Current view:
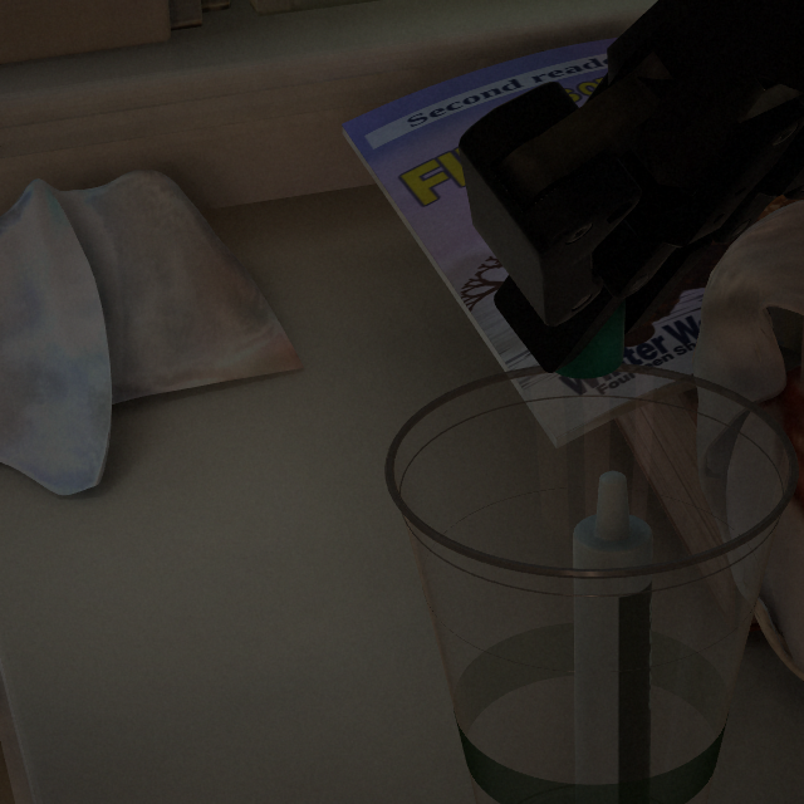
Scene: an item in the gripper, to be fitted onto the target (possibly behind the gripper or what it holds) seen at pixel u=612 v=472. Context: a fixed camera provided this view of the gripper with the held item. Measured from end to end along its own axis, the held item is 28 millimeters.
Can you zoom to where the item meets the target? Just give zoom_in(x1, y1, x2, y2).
zoom_in(460, 280, 700, 520)
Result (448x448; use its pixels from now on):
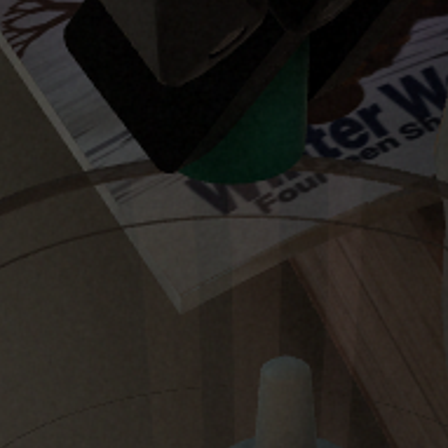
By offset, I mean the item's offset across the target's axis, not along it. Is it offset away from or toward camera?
Away
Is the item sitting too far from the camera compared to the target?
Yes
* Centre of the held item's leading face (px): (233, 152)
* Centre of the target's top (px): (285, 359)
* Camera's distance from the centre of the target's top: 60.0 cm
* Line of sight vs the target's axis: 59°
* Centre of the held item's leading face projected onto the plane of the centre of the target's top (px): (233, 337)
